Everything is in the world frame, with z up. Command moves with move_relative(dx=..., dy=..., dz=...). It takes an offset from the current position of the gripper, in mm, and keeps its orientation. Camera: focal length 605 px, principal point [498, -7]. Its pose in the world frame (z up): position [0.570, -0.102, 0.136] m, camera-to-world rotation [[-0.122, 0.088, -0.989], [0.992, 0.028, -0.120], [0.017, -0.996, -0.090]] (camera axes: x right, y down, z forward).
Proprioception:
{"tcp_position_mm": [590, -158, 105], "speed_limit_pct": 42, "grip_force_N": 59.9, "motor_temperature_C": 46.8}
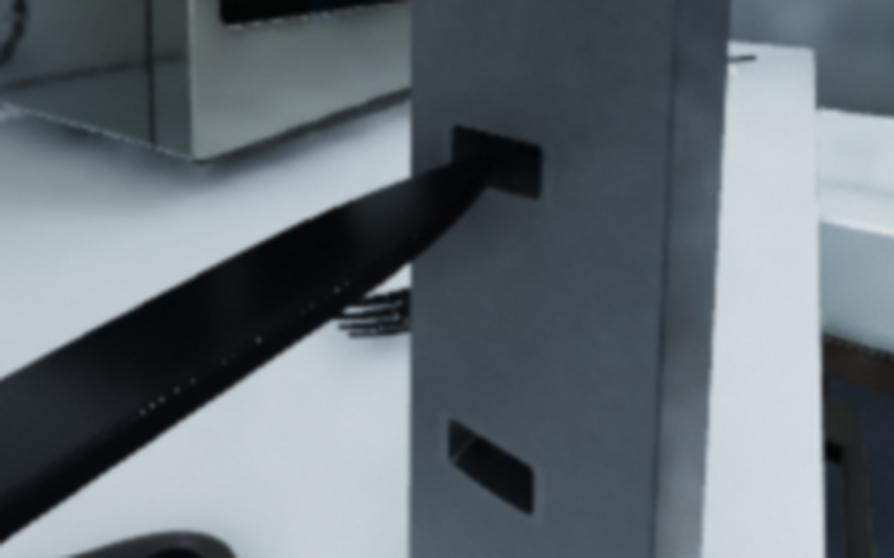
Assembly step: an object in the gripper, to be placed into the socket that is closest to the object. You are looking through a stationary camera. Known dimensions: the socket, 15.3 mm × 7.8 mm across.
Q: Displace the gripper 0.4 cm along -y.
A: move_relative(dx=0, dy=-4, dz=0)

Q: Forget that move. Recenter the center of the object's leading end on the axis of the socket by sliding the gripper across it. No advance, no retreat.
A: move_relative(dx=0, dy=0, dz=0)
